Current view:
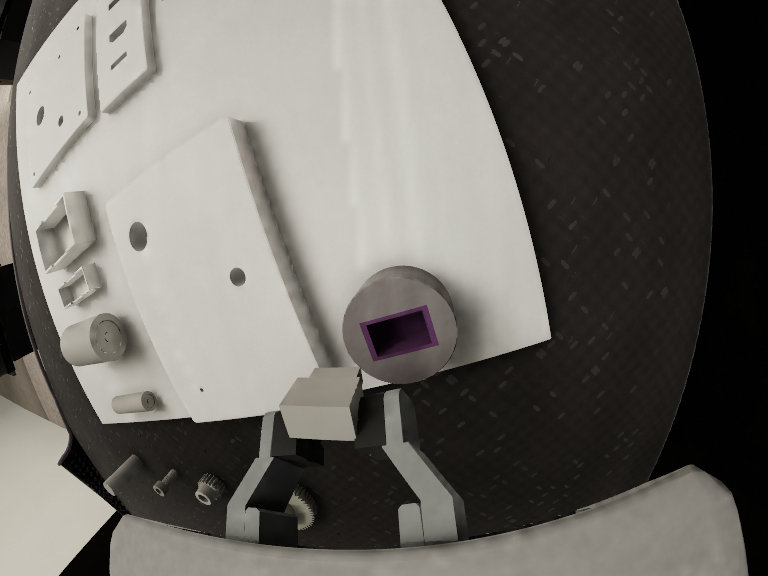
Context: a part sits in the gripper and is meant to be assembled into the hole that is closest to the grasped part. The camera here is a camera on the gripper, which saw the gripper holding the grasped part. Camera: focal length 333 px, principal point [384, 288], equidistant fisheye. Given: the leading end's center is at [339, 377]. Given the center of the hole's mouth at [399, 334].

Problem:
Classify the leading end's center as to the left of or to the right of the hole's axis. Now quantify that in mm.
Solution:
left, 16 mm
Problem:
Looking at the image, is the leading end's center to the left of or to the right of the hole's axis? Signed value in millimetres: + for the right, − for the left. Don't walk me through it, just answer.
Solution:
-16
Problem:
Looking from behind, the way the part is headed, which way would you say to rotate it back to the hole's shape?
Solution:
Counterclockwise.
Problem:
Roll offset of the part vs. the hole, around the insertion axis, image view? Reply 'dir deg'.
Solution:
cw 12
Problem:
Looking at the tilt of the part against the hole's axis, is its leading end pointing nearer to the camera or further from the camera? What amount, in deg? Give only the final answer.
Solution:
nearer, 1°
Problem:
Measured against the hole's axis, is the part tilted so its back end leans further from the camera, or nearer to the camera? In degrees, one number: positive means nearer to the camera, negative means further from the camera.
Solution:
-1
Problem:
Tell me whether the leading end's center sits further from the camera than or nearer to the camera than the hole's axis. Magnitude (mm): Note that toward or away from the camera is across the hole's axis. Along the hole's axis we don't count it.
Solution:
further, 12 mm
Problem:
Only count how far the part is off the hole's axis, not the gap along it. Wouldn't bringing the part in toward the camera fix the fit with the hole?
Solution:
Yes
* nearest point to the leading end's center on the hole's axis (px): [392, 365]
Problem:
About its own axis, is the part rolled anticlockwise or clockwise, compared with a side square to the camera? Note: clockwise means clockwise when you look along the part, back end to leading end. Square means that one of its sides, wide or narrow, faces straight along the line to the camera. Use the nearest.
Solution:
anticlockwise
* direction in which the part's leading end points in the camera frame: [0.13, -0.28, 0.95]
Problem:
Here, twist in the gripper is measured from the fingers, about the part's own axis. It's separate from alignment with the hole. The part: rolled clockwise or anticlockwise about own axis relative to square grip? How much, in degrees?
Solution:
clockwise, 12°
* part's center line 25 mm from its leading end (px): [318, 421]
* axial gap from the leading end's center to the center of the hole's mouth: 27 mm
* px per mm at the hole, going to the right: 2.5
